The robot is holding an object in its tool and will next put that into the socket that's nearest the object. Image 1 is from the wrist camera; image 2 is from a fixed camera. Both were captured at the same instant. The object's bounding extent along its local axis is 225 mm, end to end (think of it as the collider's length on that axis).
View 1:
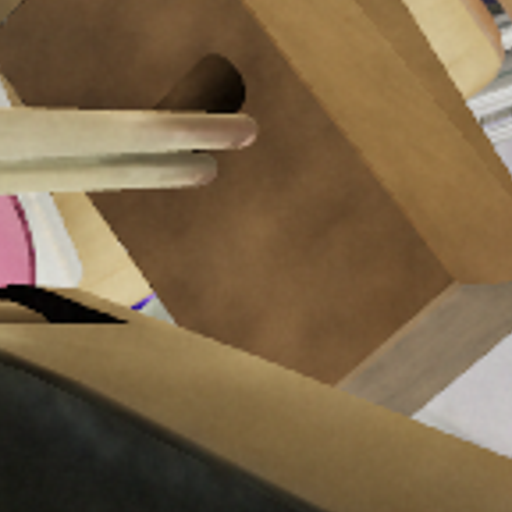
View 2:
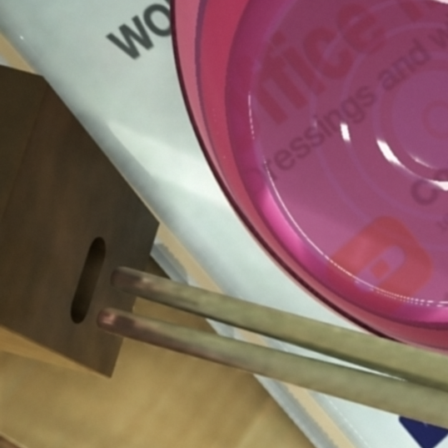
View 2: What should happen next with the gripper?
Tilt the object's back end 3 degrees away from the viewer, pivoting on its leading end. Move the object 1.8 mm toward the top of the picture and 9.9 mm away from the viewer. Then push it straight in.
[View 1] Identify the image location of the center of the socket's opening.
(194, 109)
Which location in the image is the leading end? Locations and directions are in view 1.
(226, 149)
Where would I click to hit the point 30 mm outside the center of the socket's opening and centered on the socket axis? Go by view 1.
(53, 98)
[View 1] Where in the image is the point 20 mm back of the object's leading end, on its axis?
(141, 150)
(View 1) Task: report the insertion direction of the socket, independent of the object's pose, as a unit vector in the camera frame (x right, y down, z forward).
[0.61, 0.01, 0.79]
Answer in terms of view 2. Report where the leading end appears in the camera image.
(106, 296)
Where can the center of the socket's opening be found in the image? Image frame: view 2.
(88, 280)
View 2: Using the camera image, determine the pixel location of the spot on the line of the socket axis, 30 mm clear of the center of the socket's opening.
(261, 327)
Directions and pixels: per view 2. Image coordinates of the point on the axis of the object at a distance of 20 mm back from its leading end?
(226, 330)
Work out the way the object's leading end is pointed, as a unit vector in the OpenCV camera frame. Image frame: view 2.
[-0.96, -0.27, 0.06]
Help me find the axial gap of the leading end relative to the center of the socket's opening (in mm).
6.9
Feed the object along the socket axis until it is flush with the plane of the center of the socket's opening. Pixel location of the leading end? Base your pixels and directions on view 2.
(64, 285)
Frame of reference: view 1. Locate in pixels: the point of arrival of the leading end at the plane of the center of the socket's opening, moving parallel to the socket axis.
(256, 151)
